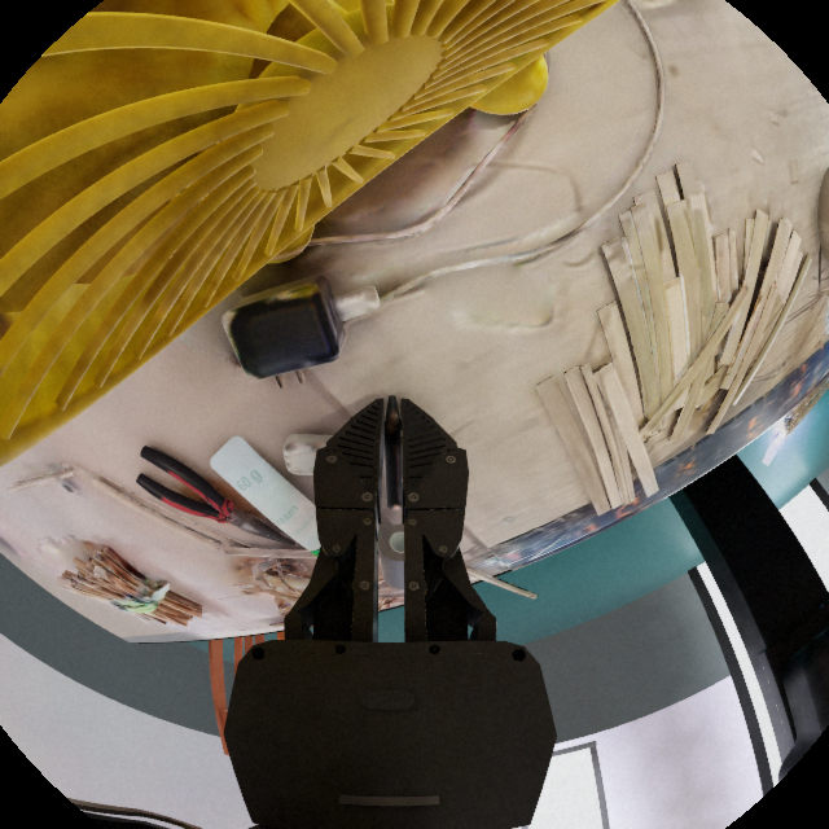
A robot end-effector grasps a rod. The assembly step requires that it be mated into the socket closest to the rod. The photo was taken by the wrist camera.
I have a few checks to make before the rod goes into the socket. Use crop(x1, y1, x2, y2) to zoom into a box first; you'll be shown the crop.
crop(330, 420, 460, 550)
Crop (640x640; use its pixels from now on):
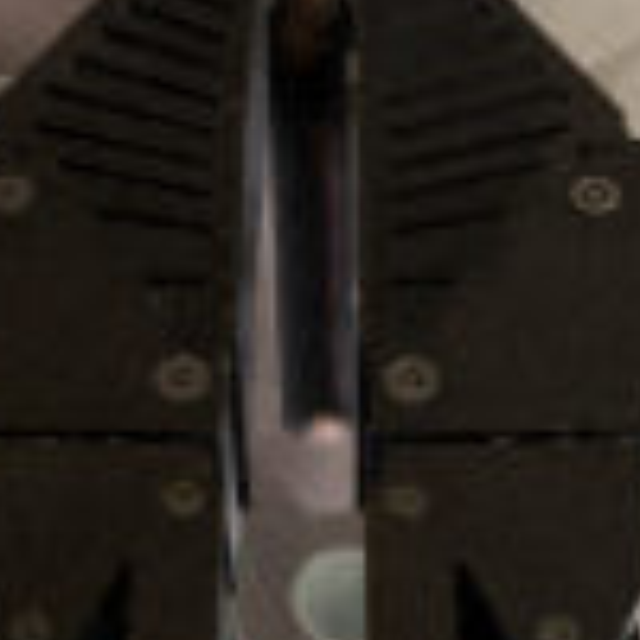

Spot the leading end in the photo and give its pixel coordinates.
[316, 422]

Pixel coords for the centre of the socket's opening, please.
[350, 599]

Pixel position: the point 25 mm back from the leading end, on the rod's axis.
[312, 268]

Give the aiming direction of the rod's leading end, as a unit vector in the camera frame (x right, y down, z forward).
[-0.01, 0.91, 0.42]

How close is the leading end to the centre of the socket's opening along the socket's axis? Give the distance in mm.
30.3 mm

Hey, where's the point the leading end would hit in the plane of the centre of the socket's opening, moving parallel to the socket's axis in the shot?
[325, 552]

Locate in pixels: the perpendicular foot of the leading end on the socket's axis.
[343, 471]

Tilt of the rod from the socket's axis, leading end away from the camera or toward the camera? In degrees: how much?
11° toward

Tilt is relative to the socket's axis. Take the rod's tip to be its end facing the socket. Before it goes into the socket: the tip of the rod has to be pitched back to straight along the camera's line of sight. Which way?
Away from the lens

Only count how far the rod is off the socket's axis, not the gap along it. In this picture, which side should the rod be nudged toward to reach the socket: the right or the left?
It should be nudged toward the right.

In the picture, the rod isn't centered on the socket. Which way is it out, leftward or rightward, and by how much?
Leftward, 3.2 mm

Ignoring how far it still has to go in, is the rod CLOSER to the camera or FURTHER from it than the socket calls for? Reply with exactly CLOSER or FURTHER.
FURTHER

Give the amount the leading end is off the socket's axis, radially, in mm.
9.1
